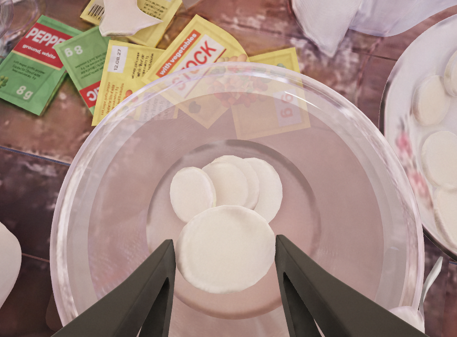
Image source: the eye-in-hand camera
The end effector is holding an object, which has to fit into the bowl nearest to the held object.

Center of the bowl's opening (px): [234, 232]
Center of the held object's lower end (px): [225, 247]
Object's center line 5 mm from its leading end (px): [225, 251]
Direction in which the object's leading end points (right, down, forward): [0.01, -0.04, 1.00]
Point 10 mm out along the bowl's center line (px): [234, 234]
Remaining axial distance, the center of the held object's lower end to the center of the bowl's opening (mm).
Hard to tell from nearly end-on: roughly 4 to 17 mm. A look from the side would settle it.
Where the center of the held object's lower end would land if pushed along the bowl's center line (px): [225, 245]
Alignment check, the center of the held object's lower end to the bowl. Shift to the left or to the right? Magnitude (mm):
Right, 4 mm
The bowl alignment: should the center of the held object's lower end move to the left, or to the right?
Right
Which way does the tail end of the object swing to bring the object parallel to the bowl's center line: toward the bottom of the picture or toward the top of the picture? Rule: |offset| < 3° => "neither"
Up
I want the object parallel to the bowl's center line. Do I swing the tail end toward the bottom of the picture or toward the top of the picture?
Up
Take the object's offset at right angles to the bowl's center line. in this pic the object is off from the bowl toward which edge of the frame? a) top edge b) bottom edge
b
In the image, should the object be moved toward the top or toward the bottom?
Top
